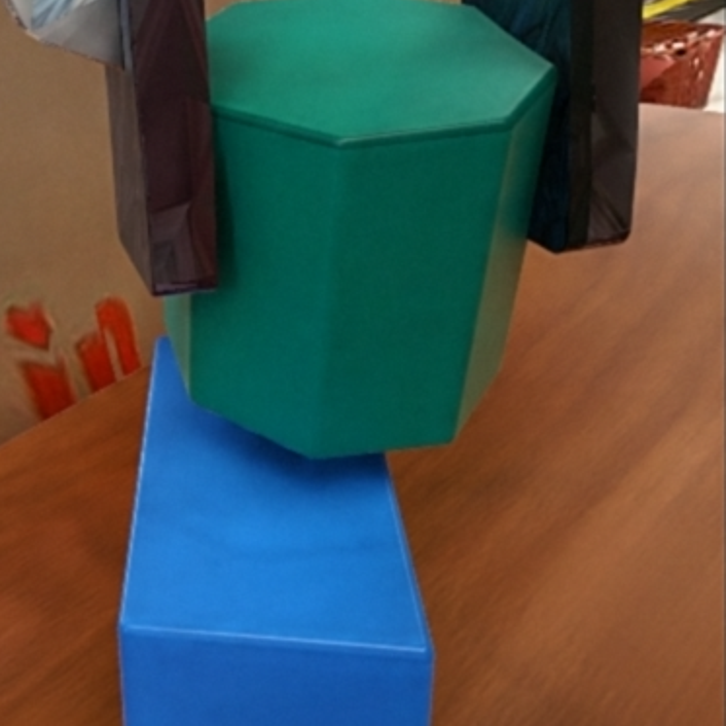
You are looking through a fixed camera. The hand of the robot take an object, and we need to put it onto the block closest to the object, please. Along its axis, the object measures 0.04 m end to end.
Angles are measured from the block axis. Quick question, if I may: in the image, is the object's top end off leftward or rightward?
It is off 3° rightward.
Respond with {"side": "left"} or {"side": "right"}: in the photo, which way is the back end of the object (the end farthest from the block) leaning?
{"side": "right"}
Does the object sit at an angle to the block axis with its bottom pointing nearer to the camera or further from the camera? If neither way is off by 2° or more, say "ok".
Further
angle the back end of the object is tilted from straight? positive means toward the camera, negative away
+11°
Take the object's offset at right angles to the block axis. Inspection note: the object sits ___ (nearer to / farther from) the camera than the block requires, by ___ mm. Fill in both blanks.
Farther from, 11 mm
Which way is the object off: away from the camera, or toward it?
away
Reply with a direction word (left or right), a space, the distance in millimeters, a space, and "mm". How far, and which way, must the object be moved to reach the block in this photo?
left 7 mm
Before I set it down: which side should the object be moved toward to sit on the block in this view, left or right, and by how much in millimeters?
Left, 7 millimeters
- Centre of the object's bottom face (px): (323, 346)
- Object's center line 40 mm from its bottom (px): (351, 53)
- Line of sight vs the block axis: 55°
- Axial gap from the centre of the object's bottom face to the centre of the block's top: 9 mm
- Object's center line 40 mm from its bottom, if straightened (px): (326, 33)
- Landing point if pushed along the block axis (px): (322, 406)
